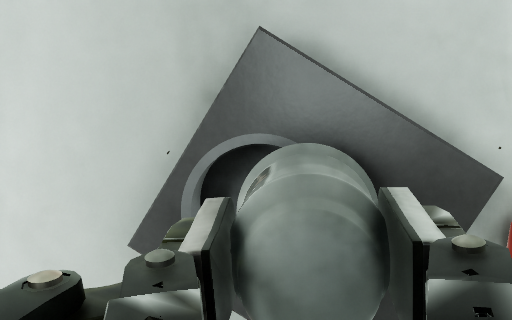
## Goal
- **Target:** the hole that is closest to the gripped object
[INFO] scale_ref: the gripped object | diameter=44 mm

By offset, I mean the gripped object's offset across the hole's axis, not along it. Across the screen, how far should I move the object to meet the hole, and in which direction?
15 mm to the left
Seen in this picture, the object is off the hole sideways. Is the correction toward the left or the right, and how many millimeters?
Toward the left, 15 mm
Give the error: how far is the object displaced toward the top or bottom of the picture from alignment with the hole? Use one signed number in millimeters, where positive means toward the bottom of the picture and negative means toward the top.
-2 mm
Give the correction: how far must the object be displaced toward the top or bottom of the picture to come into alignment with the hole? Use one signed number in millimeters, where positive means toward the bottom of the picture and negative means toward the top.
+2 mm
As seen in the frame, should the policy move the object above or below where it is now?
Below
